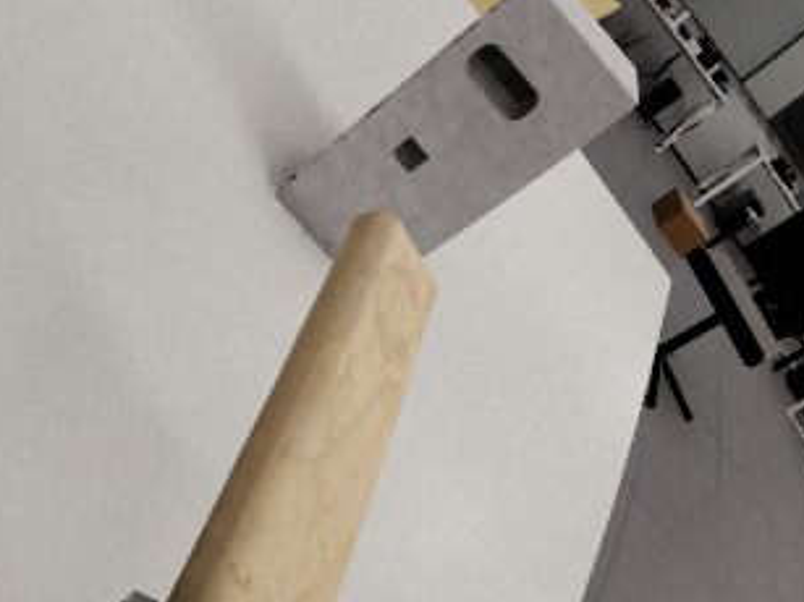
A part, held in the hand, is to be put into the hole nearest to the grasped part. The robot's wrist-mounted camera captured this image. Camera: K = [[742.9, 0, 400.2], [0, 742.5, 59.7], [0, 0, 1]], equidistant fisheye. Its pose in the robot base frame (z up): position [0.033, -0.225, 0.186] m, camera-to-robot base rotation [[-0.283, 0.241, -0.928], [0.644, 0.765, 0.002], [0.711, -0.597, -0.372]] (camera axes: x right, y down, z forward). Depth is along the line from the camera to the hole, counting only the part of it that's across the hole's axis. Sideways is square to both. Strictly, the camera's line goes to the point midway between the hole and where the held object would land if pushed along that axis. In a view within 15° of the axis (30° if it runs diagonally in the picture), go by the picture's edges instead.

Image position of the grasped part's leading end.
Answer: (396, 255)
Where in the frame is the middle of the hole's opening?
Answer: (501, 82)
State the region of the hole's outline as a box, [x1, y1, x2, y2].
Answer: [458, 37, 544, 126]
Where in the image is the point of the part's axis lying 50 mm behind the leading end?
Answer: (315, 460)
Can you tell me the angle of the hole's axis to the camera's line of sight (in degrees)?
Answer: 18°
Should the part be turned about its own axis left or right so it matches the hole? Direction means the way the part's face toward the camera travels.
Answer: left
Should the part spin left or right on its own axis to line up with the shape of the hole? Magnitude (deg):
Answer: left, 20°
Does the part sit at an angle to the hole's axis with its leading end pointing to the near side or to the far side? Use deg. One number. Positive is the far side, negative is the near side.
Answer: -10
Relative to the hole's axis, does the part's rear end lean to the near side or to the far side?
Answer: far side
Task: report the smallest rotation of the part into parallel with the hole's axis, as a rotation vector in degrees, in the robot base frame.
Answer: [0, -7, -10]
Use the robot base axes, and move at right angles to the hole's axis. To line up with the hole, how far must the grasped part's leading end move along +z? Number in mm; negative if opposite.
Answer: 0.0
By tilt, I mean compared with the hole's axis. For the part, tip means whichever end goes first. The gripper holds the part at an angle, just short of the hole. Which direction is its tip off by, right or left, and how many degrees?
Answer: Left, 7 degrees
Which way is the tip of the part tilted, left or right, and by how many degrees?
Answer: Left, 7 degrees
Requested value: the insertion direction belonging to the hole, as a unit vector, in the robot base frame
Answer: [-1.00, 0.00, 0.00]
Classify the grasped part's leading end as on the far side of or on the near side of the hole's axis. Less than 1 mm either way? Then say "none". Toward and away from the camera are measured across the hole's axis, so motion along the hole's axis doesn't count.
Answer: none
